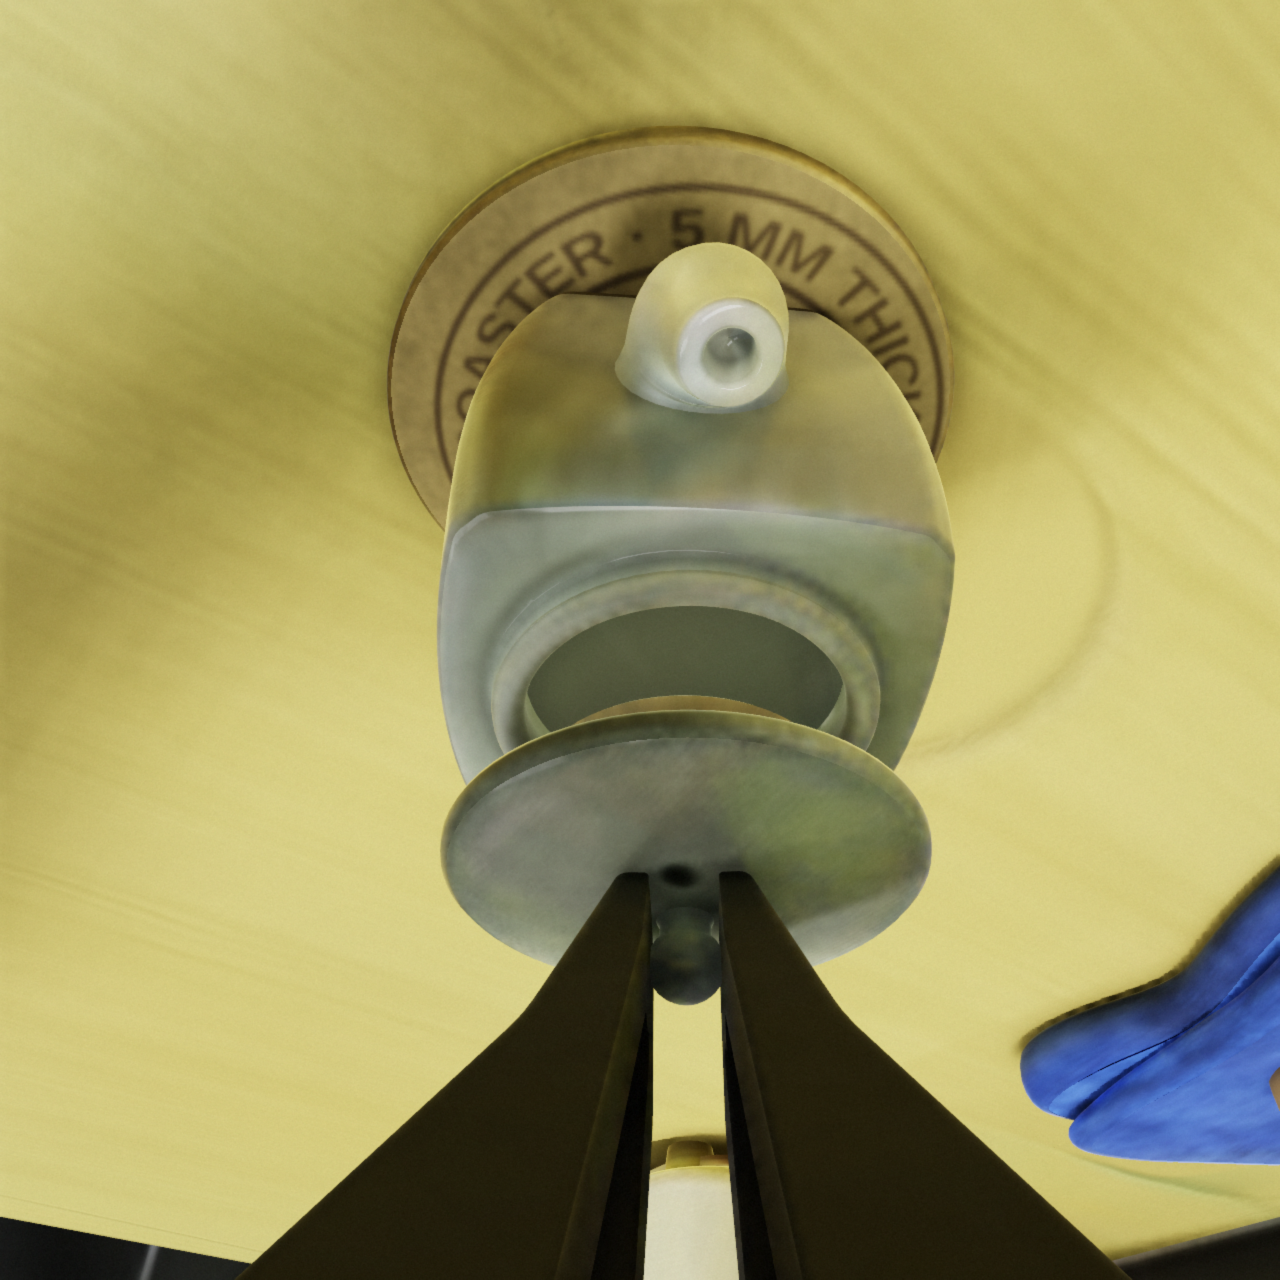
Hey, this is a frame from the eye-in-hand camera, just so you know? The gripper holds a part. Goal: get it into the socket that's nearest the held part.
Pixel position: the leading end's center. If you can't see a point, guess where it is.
(682, 788)
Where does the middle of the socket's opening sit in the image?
(686, 729)
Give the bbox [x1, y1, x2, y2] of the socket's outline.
[521, 611, 852, 824]
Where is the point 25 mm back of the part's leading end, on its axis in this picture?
(686, 984)
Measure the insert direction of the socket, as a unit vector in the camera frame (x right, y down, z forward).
[0.01, -0.71, 0.70]
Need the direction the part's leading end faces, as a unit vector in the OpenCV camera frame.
[0.01, -0.73, 0.68]
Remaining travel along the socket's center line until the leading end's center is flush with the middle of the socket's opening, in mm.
6.7 mm
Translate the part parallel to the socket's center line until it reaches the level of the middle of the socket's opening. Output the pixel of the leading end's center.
(681, 745)
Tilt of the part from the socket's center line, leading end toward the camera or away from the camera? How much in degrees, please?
Toward, 2.0°
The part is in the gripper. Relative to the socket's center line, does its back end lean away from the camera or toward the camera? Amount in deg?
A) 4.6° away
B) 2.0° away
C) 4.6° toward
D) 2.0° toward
B
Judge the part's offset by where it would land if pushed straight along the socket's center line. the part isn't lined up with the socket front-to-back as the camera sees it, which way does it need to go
forward, toward the camera
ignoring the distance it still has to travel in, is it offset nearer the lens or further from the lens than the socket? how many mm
further from the lens, 3.2 mm
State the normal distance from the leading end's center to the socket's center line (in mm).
3.3 mm
